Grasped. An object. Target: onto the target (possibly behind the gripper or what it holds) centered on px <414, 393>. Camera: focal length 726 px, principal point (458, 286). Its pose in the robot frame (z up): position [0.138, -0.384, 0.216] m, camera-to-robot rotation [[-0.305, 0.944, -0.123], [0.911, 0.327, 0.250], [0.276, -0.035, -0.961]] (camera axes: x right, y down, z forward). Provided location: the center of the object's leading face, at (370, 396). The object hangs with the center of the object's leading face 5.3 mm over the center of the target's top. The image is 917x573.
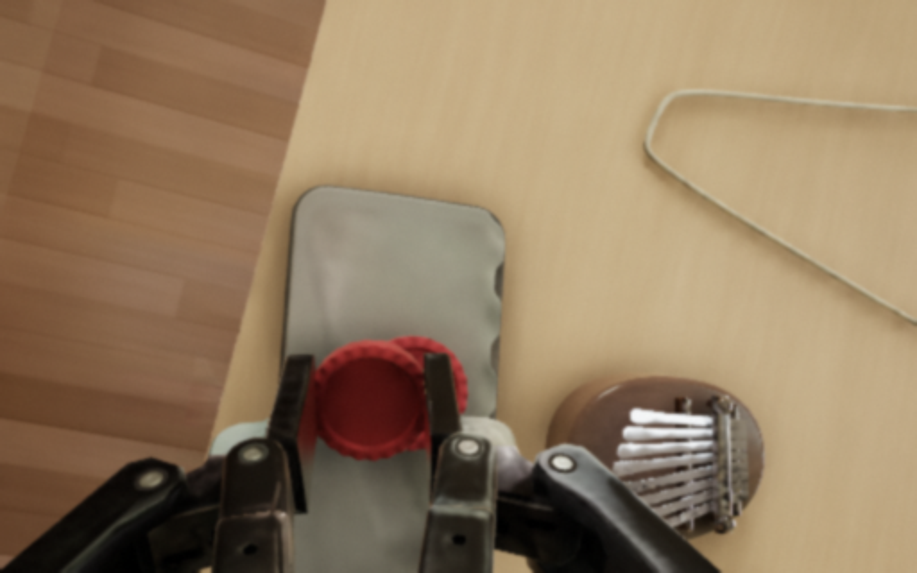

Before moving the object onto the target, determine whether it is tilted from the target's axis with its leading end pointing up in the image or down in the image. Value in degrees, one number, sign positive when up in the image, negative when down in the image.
15
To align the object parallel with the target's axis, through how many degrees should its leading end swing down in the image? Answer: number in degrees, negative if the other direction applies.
15
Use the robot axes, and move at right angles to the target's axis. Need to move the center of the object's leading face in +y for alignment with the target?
yes
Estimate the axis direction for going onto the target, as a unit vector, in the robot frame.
[0.00, 0.00, -1.00]
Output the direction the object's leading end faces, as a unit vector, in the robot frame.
[-0.31, 0.09, -0.95]
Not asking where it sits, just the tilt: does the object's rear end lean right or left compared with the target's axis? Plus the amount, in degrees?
left, 11 degrees
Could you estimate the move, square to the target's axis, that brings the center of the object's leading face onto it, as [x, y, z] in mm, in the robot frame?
[-3.8, 12.5, 0.0]
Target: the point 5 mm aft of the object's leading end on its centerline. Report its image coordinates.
(369, 403)
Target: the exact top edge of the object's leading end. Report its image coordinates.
(370, 338)
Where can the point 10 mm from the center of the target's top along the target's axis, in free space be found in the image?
(422, 397)
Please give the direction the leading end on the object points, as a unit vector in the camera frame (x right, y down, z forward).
[-0.08, -0.23, 0.97]
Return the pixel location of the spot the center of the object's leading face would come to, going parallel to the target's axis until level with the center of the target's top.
(367, 393)
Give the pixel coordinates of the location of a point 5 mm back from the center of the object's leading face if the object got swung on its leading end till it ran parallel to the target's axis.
(373, 398)
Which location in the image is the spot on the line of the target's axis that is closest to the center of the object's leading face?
(418, 395)
